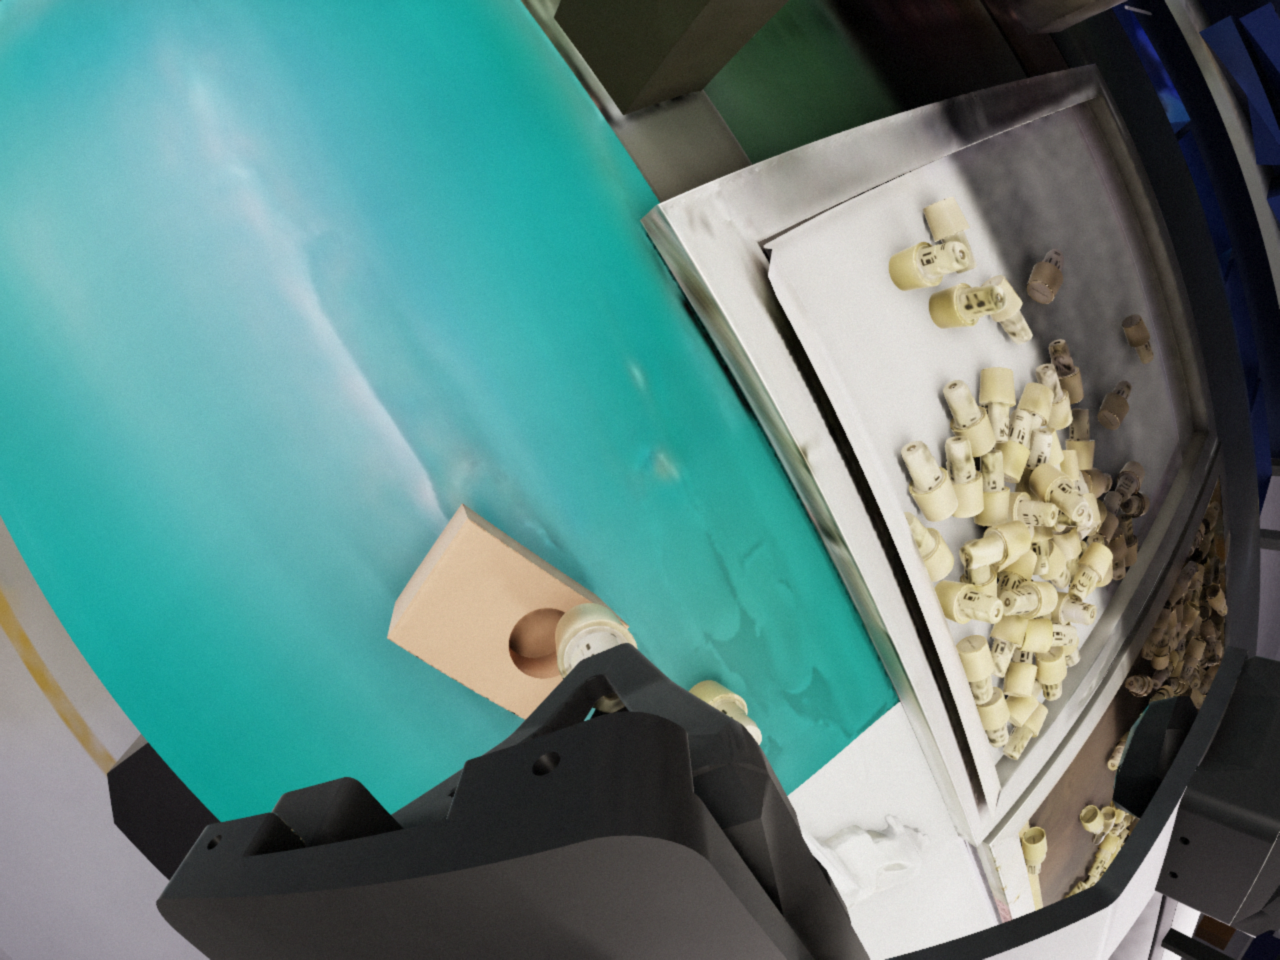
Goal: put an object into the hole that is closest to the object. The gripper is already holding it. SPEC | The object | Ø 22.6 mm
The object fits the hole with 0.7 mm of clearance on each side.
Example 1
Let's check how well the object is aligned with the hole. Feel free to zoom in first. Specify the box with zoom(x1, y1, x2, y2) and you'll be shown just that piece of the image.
zoom(460, 470, 720, 730)
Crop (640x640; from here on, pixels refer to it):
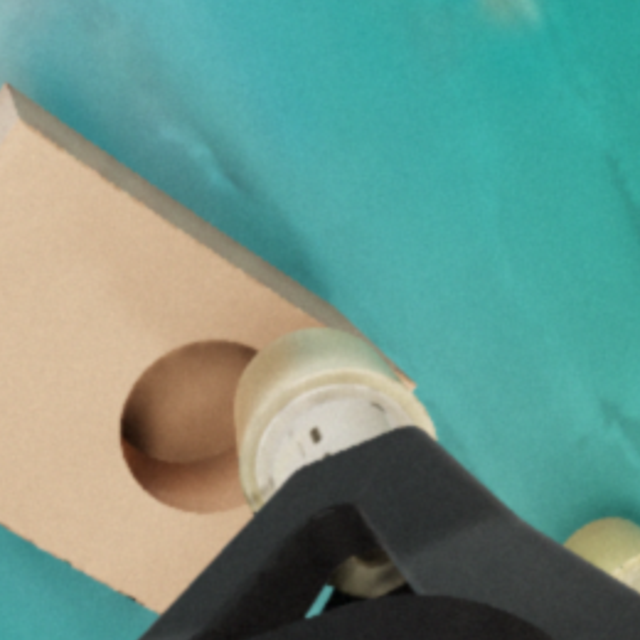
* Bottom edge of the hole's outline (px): (214, 513)
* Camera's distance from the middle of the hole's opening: 19.4 cm
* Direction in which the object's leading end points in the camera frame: [-0.23, -0.11, 0.97]

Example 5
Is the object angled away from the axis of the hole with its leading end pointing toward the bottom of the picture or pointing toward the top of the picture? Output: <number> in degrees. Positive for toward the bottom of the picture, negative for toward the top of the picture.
-2.1

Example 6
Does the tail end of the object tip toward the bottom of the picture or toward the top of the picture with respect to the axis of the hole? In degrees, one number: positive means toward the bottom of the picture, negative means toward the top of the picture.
2.1
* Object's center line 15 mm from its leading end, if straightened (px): (346, 443)
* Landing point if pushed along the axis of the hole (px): (294, 378)

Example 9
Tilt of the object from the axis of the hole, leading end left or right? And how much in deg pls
Right, 5.7°

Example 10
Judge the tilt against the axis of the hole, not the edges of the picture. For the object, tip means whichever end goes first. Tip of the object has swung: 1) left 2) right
2
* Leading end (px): (313, 403)

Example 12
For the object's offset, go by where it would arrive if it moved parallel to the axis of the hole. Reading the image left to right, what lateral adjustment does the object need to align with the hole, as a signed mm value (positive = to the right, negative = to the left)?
-11.2 mm

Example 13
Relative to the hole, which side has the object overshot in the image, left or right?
Right
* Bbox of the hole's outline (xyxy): [119, 340, 299, 513]

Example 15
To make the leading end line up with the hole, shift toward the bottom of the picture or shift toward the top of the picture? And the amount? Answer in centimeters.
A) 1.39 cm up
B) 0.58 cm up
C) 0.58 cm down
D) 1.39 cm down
C

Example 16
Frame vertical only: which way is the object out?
Toward the top
